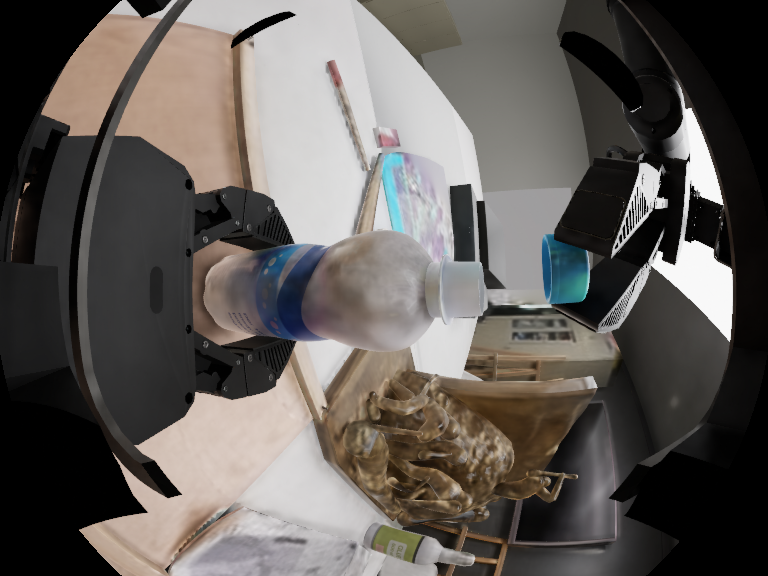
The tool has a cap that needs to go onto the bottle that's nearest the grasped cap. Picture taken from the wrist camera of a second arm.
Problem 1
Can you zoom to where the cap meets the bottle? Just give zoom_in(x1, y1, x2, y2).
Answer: zoom_in(460, 180, 630, 350)
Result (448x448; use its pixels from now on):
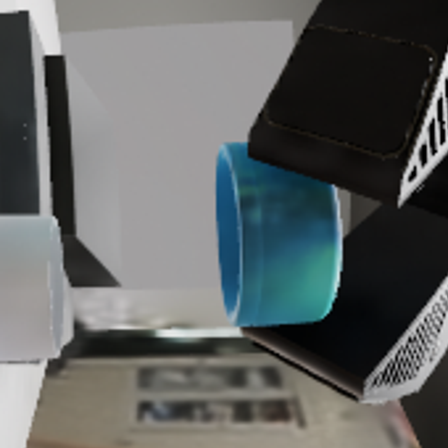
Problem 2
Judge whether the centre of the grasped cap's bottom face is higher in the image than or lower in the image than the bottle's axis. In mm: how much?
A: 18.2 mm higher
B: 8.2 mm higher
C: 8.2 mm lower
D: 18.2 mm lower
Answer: B
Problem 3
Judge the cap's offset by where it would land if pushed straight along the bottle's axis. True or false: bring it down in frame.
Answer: True
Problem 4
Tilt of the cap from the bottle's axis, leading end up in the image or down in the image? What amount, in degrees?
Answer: Down, 1 degree
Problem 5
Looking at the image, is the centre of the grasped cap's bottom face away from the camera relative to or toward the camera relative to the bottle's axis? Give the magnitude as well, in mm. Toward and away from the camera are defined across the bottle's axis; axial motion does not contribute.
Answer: Can't tell exactly from this view: probably between 15.0 mm toward and 3.0 mm away. I'd look again from closer, or from another side.
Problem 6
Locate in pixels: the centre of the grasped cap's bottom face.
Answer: [227, 234]
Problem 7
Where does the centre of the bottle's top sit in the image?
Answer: [57, 287]
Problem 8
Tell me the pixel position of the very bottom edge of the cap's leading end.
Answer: [230, 326]
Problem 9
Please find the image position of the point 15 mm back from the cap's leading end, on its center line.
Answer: [308, 231]
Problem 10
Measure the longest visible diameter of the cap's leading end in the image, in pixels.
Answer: 184 px
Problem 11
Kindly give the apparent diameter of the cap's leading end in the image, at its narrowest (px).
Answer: 25 px
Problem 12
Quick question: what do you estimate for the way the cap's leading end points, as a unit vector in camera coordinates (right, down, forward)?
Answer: [-0.89, 0.04, 0.45]
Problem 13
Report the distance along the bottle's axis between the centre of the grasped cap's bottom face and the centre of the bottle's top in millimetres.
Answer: 30.5 mm
